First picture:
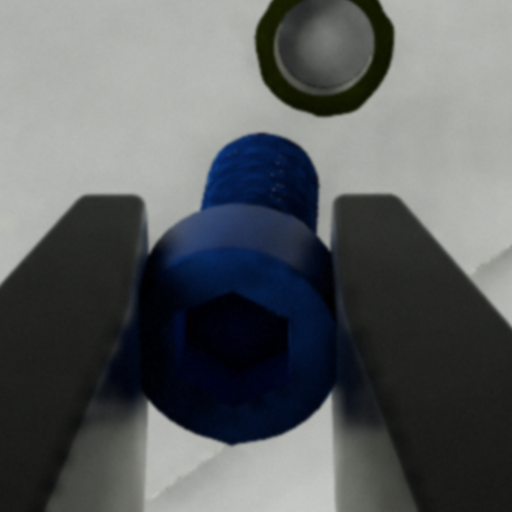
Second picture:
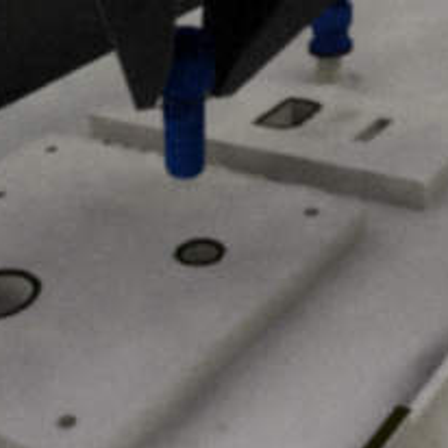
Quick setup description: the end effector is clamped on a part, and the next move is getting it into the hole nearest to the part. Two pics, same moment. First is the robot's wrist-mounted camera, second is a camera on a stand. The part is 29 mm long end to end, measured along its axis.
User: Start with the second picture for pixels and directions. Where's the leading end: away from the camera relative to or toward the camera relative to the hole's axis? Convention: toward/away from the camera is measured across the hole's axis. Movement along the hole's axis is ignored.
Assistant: Toward
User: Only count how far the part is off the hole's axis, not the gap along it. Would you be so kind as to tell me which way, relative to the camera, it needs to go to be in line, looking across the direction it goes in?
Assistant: Away from the camera
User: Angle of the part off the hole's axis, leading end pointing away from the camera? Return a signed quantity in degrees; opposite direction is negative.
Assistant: 12.1
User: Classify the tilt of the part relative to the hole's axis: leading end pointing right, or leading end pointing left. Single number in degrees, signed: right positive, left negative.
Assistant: -2.5
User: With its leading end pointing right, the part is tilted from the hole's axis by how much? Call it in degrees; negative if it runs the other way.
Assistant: -2.5
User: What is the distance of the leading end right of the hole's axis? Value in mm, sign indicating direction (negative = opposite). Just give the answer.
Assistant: -2
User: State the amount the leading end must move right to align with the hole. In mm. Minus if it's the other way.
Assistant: 2
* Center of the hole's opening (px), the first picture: (324, 45)
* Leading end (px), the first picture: (263, 182)
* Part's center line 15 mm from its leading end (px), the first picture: (249, 261)
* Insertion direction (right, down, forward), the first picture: [0.10, -0.10, 0.99]
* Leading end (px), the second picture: (185, 167)
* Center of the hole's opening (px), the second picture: (199, 252)
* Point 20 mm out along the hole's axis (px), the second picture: (193, 175)
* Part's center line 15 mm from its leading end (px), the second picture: (182, 105)
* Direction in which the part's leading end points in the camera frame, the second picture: [0.08, 0.65, 0.75]
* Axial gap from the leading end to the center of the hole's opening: 27 mm
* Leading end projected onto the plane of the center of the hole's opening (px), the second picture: (194, 273)
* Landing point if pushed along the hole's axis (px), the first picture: (278, 140)
